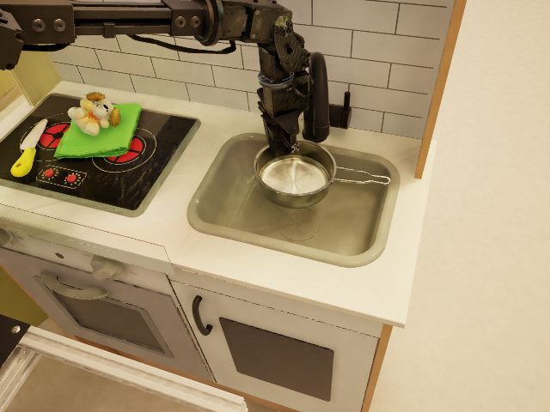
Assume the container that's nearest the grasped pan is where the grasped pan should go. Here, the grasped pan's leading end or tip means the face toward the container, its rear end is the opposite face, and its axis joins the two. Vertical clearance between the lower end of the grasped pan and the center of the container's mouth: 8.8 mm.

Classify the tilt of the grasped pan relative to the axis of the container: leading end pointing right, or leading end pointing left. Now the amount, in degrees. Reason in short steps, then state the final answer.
Leading end at [293, 182]
20 mm back along its center line: [294, 171]
If it were straight, that would be at [293, 171]
The difference has a component of 1.2 px right
At about 0.83 px/mm, that's 1.2 / 0.83 = 1.4 mm
Its rear end leans asin(1.4 / 20) = 4° that way, so its leading end points left
Final answer: Left, 4 degrees
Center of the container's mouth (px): [294, 188]
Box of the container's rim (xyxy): [186, 132, 396, 262]
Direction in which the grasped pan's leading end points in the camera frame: [-0.01, 0.67, 0.74]
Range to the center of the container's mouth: 57.6 cm
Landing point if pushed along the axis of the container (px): [294, 187]
